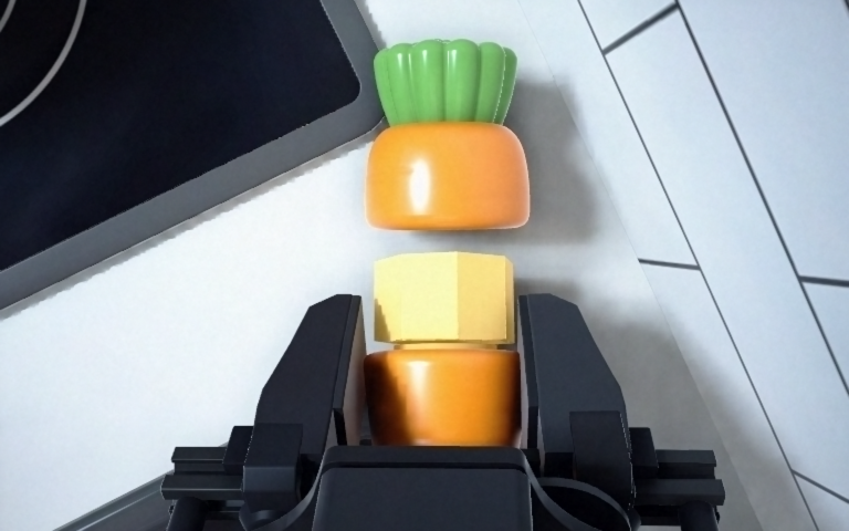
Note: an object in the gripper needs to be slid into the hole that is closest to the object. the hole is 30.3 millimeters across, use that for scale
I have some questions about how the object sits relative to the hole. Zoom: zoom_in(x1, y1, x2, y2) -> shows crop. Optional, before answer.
zoom_in(270, 160, 610, 500)
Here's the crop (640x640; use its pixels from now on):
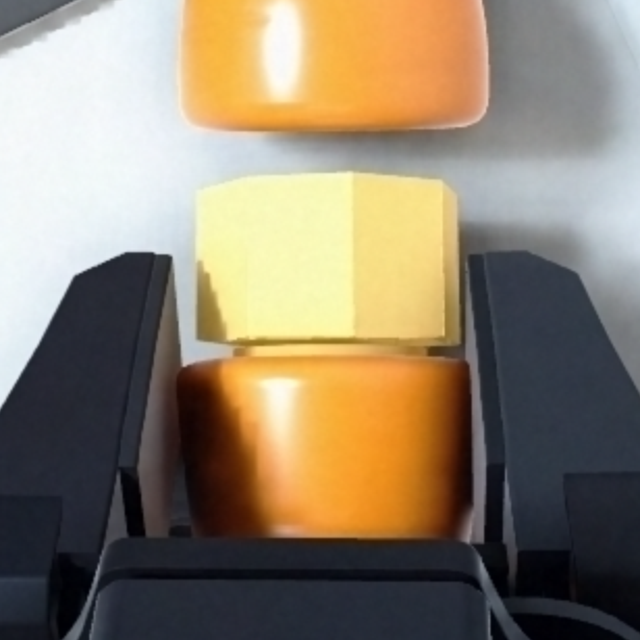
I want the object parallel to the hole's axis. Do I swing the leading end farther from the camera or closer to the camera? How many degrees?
12° closer
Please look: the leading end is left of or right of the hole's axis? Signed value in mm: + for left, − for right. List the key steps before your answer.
Leading end at (328, 192), hole at (333, 127)
Gap along the axis ≈ 7.8 mm
Pushed straight in, it lands at (327, 127)
Its miss has a component of 5.9 px left
Scale that way ≈ 8.4 px/mm
Offset = 5.9 / 8.4 = 0.7 mm
Answer: 0.7
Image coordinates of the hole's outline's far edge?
(333, 124)
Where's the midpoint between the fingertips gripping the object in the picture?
(329, 351)
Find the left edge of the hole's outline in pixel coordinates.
(203, 129)
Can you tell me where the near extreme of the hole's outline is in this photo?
(333, 130)
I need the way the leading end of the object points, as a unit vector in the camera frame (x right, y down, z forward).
[0.00, -0.99, 0.14]
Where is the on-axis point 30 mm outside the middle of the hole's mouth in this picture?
(336, 377)
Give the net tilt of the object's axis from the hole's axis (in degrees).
12
